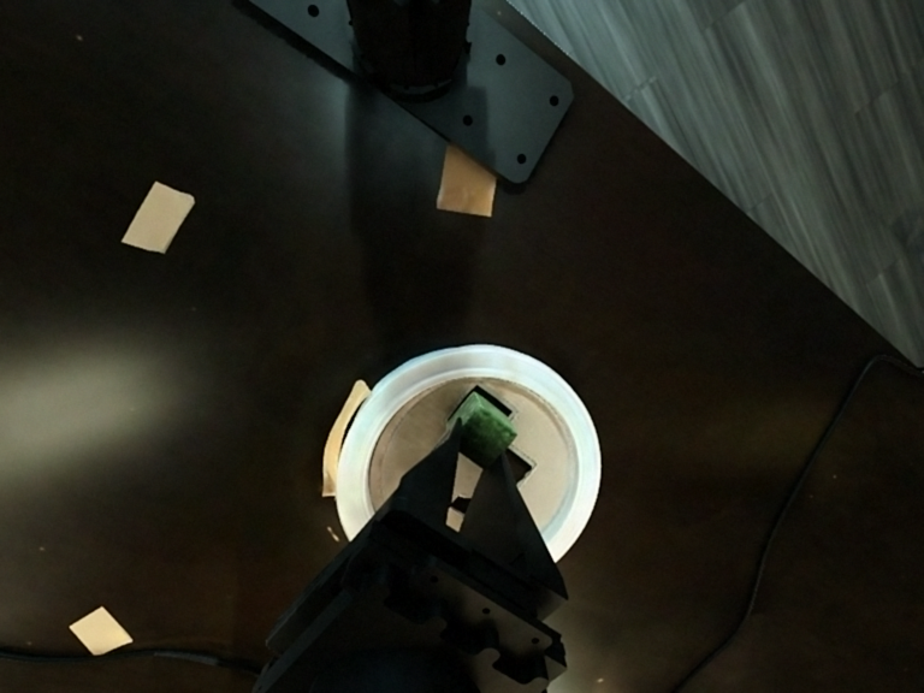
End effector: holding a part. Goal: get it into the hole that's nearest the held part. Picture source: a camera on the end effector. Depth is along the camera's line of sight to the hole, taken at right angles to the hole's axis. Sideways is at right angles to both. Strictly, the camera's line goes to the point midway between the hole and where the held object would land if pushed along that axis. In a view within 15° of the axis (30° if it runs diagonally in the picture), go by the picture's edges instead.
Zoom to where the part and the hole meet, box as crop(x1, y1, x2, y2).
crop(400, 360, 540, 500)
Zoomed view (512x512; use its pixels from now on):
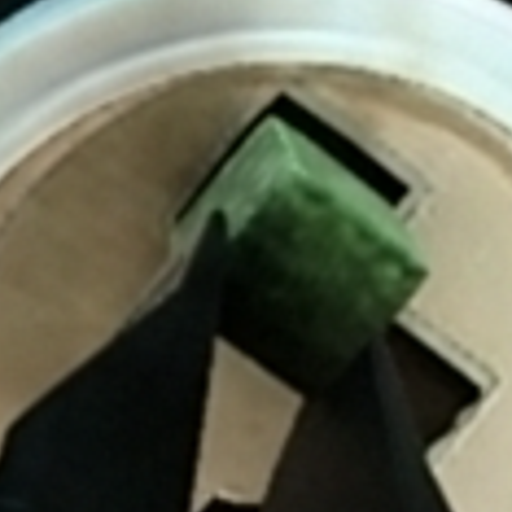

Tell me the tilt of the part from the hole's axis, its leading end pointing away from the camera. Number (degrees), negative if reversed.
+1
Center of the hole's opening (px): (304, 204)
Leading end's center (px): (281, 219)
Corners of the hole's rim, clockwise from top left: (282, 74), (435, 184), (324, 328), (169, 224)
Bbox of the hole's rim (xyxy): [169, 74, 435, 328]
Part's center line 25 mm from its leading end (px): (302, 278)
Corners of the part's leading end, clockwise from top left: (270, 109), (394, 206), (292, 327), (166, 233)
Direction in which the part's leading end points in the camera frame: [-0.09, -0.15, 0.99]
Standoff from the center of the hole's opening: 4.1 mm
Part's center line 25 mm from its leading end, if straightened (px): (308, 279)
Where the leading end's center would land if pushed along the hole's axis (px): (277, 211)
